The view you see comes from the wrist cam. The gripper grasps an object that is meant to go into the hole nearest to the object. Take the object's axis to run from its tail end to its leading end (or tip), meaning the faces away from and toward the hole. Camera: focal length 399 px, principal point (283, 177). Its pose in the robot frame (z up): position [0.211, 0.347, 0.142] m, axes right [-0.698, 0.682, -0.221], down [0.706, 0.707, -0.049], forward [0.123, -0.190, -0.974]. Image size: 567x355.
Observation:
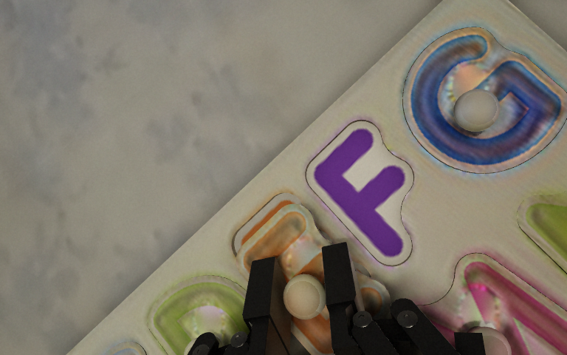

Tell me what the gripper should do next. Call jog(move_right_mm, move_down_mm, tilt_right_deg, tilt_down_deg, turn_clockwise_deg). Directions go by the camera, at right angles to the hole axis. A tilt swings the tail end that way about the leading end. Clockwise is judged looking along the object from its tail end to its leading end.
jog(-5.6, -3.5, 0, 3, 1)
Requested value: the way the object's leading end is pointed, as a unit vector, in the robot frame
[0.04, 0.04, -1.00]
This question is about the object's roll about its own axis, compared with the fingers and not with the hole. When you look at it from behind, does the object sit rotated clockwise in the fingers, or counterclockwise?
counterclockwise
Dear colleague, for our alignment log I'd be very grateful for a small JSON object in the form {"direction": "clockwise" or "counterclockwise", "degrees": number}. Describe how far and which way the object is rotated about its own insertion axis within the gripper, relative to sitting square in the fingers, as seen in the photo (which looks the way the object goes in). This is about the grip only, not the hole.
{"direction": "counterclockwise", "degrees": 32}
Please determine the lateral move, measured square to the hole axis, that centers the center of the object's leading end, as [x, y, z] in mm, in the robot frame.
[1.6, -6.4, 0.0]
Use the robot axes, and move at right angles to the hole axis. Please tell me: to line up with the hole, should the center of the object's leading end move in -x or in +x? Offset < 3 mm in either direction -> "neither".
neither
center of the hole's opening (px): (298, 263)
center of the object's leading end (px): (311, 279)
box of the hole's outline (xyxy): [223, 182, 381, 346]
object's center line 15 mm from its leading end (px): (302, 286)
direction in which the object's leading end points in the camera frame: [0.22, 0.11, 0.97]
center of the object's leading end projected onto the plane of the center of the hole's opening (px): (314, 274)
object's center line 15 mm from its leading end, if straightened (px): (303, 289)
